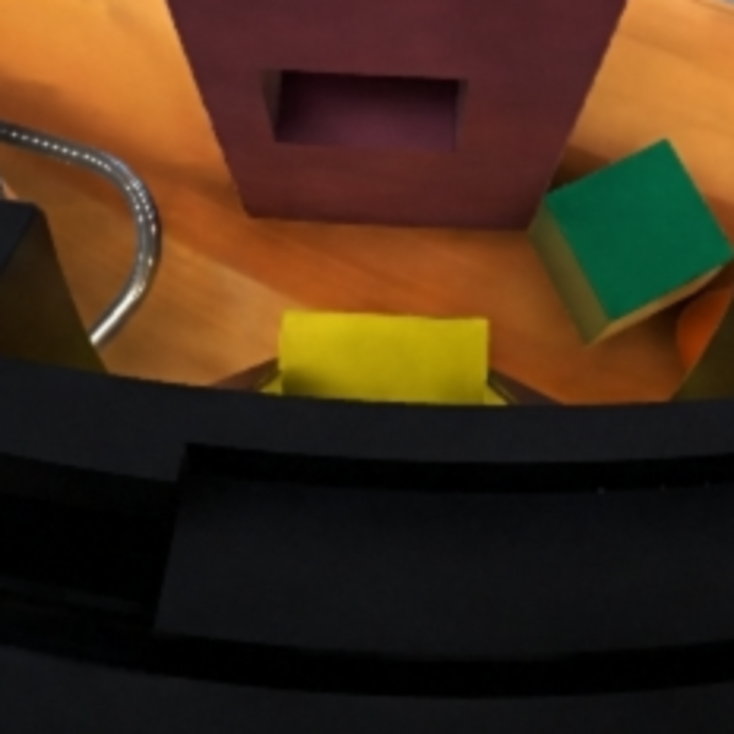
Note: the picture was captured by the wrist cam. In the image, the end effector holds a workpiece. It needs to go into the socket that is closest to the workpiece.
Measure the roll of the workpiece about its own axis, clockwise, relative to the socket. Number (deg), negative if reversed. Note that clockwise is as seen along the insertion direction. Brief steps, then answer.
Across its leading end, its midline runs from (292, 316) to (483, 325)
Matched to the socket, that would run from (292, 316) to (482, 325)
So it's rolled about 1° counterclockwise
Final answer: -1
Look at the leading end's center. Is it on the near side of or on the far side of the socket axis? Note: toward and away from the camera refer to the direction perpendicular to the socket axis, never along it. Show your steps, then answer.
Leading end at (387, 322), socket at (363, 114)
Gap along the axis ≈ 34.7 mm
Pushed straight in, it lands at (396, 121)
Its miss has a component of 5.2 px to the far side
Scale that way ≈ 2.24 px/mm
Offset = 5.2 / 2.24 = 2.3 mm
Final answer: far side
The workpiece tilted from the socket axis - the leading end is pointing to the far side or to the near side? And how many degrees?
6° to the near side
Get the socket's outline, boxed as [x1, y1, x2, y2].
[256, 67, 469, 152]
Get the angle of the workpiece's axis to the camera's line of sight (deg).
85
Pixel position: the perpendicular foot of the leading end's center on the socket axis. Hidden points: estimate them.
(351, 317)
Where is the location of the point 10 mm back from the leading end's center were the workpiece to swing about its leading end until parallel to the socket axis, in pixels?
(384, 384)
